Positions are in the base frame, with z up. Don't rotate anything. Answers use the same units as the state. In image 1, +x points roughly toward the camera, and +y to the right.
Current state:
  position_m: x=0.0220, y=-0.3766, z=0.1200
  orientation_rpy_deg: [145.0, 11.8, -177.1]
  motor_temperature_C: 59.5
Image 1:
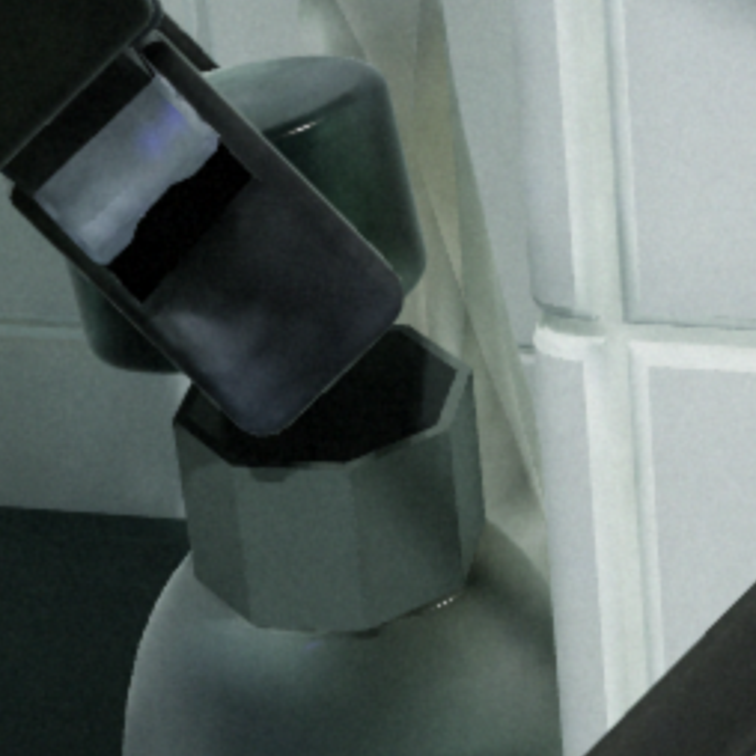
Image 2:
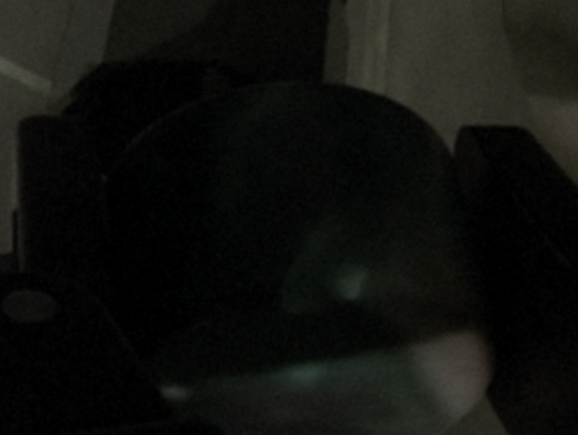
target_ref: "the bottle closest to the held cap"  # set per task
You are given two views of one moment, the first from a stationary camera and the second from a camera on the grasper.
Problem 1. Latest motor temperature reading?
59.5 C

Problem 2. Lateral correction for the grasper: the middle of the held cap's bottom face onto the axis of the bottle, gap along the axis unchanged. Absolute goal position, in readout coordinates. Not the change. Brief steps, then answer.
Now at x=0.0220, y=-0.3766, z=0.1200
Move by x=0.0082, y=0.0049, z=0.0000
x: 0.0220 + 0.0082 = 0.0302
y: -0.3766 + 0.0049 = -0.3717
z: 0.1200 + 0.0000 = 0.1200
Answer: x=0.0302, y=-0.3717, z=0.1200

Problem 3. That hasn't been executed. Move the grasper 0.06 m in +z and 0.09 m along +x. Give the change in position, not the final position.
x=0.0900, y=0.0000, z=0.0600
